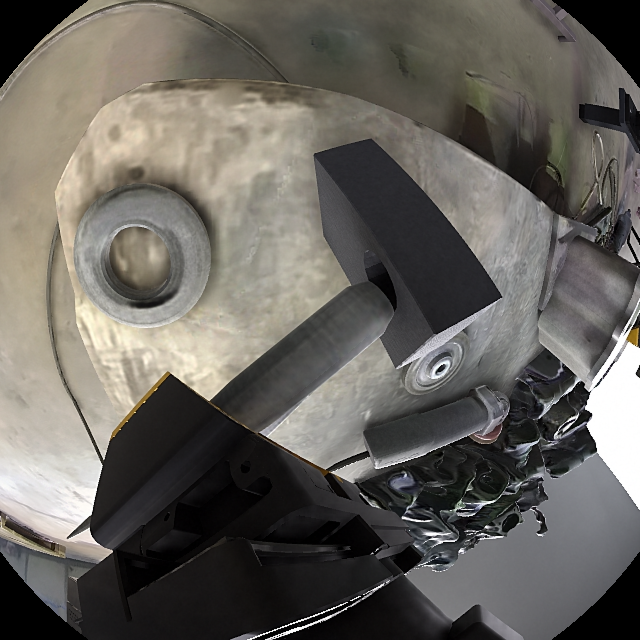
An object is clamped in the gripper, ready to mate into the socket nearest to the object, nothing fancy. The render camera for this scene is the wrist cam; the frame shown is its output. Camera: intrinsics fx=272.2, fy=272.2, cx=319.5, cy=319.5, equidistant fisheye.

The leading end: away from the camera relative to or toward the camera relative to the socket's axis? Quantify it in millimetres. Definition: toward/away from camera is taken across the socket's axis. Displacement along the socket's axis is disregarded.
5.9 mm toward

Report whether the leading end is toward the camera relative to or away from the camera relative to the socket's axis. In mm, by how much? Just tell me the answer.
5.9 mm toward

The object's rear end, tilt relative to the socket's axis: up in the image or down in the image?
down

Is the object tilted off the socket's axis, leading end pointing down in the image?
no

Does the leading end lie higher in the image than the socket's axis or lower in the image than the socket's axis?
lower

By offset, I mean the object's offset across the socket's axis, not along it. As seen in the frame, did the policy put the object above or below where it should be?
Below

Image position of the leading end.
(379, 298)

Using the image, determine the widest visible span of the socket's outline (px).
68

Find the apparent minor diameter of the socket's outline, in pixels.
21

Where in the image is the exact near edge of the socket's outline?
(389, 276)

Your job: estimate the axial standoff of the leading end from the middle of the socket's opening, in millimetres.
4.9

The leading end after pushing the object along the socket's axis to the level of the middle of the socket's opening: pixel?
(389, 293)

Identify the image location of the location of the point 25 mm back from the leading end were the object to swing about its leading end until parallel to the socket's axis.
(323, 323)

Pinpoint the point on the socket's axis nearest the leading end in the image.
(369, 286)
